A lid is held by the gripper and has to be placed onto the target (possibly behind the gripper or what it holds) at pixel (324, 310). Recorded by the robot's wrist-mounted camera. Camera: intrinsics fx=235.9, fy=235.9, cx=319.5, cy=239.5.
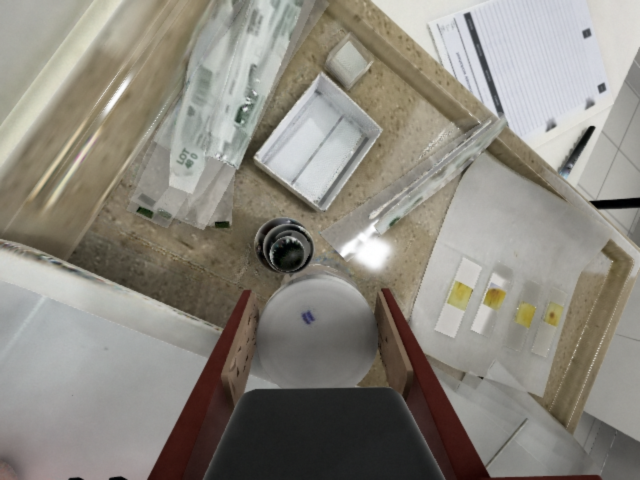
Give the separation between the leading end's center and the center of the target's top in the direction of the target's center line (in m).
0.0267 m
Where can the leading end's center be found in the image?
x=317, y=331
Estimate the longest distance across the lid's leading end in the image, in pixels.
116 px
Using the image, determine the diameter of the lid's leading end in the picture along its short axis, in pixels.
112 px
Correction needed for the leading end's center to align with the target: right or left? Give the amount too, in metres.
right, 0.0110 m
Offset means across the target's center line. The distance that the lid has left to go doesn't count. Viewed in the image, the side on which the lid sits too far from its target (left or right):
Left
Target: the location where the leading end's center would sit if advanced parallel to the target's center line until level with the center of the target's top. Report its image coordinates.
x=306, y=312
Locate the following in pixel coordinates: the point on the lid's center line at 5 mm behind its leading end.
x=317, y=336
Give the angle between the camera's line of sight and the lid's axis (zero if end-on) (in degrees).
24 degrees
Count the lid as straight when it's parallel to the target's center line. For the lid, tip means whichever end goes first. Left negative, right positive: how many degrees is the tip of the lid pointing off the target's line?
13°
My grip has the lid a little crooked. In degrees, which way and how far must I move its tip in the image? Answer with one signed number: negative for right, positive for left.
13°
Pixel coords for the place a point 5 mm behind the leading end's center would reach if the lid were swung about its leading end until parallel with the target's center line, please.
x=319, y=335
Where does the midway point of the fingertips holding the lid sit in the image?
x=316, y=309
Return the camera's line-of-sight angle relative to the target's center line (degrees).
24 degrees
